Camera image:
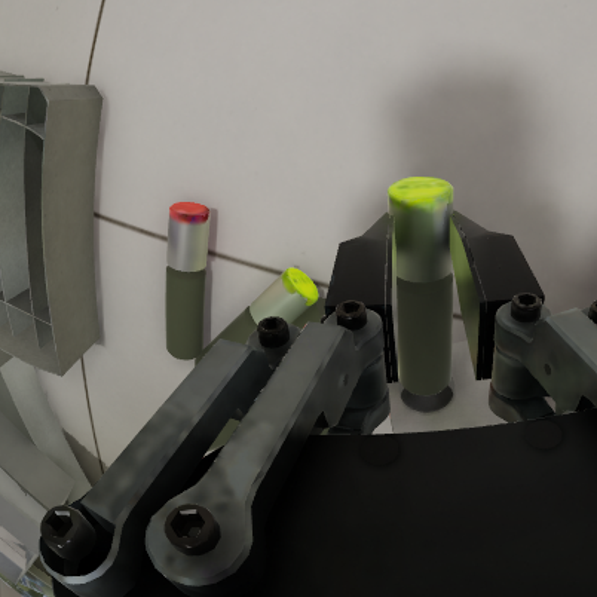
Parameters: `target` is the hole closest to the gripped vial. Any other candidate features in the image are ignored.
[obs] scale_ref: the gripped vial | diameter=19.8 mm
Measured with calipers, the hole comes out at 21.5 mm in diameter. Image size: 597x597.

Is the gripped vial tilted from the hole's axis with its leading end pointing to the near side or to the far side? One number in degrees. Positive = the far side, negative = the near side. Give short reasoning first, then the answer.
If it were straight, the gripped vial would be seen about 28° from end-on
It's seen about 45° from end-on
Its tail end leans 45 - 28 = 17° to the far side, so its leading end points to the near side
Final answer: -17

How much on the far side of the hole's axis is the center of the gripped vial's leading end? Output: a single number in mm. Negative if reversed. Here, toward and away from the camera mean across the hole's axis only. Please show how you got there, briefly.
Leading end at (425, 379), hole at (426, 387)
Gap along the axis ≈ 3.9 mm
Pushed straight in, it lands at (425, 383)
Its miss has a component of 3.6 px to the far side
Scale that way ≈ 2.25 px/mm
Offset = 3.6 / 2.25 = 1.6 mm
Final answer: +1.6
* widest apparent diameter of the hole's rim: 57 px
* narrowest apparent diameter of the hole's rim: 49 px
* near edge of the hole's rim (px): (427, 412)
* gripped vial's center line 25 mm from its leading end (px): (424, 329)
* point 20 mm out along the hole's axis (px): (425, 362)
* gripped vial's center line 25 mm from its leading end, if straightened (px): (423, 345)
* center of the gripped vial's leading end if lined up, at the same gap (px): (426, 382)
